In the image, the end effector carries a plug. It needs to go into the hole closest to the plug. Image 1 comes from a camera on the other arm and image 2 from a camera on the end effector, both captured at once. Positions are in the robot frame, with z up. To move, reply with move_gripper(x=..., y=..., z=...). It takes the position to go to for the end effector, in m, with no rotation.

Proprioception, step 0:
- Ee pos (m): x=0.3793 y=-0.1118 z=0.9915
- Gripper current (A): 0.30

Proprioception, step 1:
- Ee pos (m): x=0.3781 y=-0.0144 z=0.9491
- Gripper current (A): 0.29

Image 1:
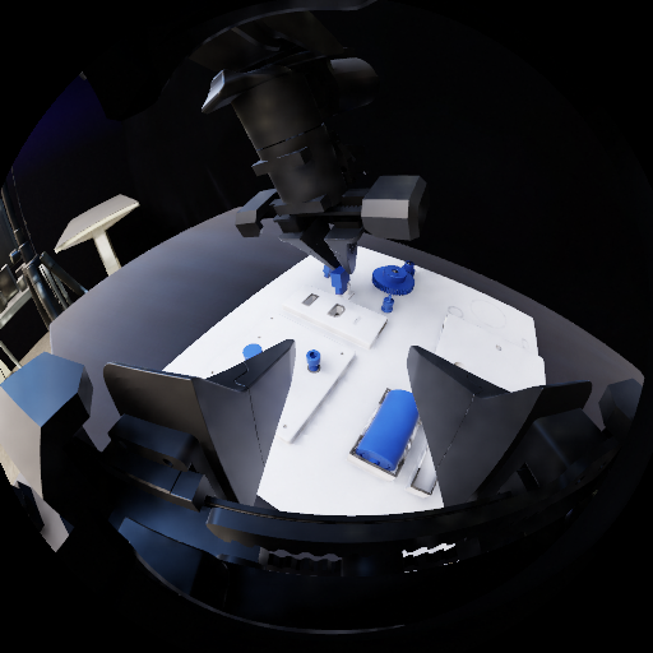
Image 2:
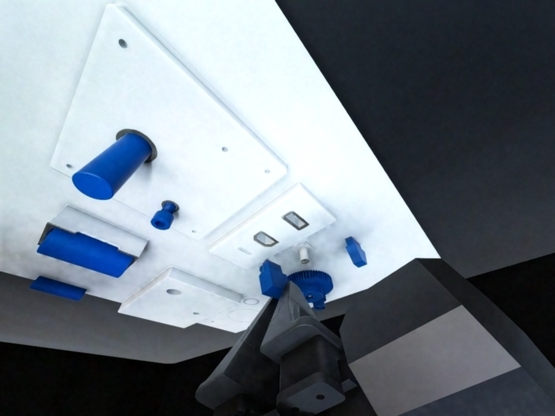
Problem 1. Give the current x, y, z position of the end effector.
x=0.3781 y=-0.0144 z=0.9491
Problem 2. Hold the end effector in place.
move_gripper(x=0.3781, y=-0.0144, z=0.9491)
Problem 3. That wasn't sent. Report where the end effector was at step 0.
x=0.3793 y=-0.1118 z=0.9915
